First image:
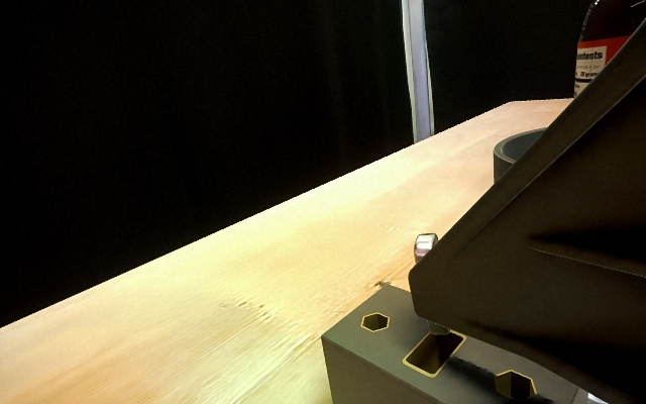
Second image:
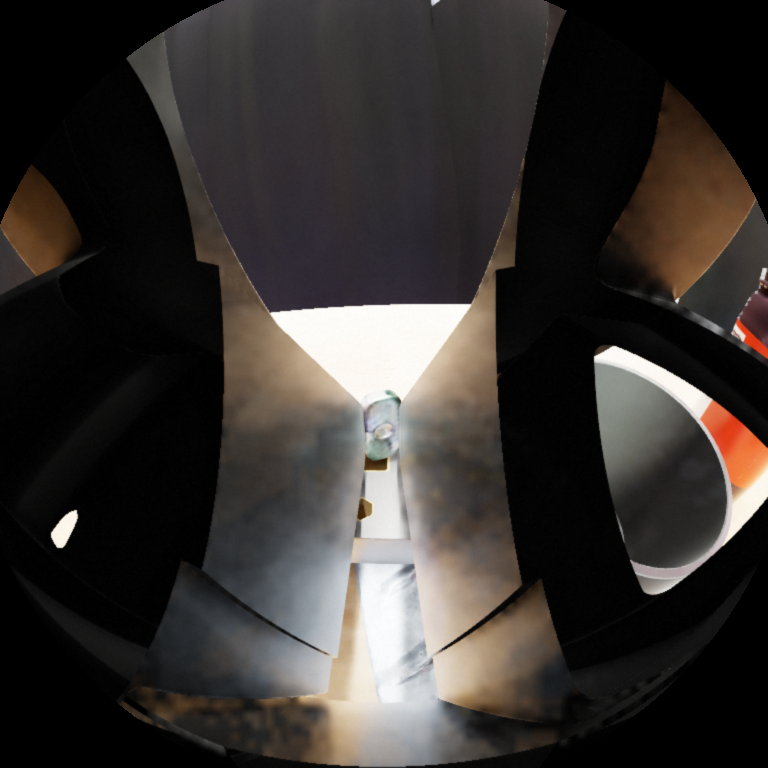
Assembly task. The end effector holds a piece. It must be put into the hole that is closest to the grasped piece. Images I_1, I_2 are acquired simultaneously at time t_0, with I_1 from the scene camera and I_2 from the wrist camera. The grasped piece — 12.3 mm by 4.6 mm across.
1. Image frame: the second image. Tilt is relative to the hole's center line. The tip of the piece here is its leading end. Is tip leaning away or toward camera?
toward

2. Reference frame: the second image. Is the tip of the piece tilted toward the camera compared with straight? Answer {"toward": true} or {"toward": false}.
{"toward": true}

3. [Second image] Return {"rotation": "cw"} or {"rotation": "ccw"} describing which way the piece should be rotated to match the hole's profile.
{"rotation": "cw"}

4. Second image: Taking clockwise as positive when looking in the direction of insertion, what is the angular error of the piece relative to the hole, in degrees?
-24°

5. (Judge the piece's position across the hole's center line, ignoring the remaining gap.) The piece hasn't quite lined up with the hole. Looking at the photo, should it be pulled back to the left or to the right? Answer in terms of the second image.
It should be pulled back to the left.

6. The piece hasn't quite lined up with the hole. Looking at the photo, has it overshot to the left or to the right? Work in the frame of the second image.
It has overshot to the right.

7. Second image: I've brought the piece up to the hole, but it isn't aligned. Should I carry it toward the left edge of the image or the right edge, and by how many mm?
The left edge, 6 mm

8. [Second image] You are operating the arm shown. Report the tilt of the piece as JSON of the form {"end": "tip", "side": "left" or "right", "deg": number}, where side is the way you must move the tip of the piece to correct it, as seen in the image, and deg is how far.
{"end": "tip", "side": "right", "deg": 2}

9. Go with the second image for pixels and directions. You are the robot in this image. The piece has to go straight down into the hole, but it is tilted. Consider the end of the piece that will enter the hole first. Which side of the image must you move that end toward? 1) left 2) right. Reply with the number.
2

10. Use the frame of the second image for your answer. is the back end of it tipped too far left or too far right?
right
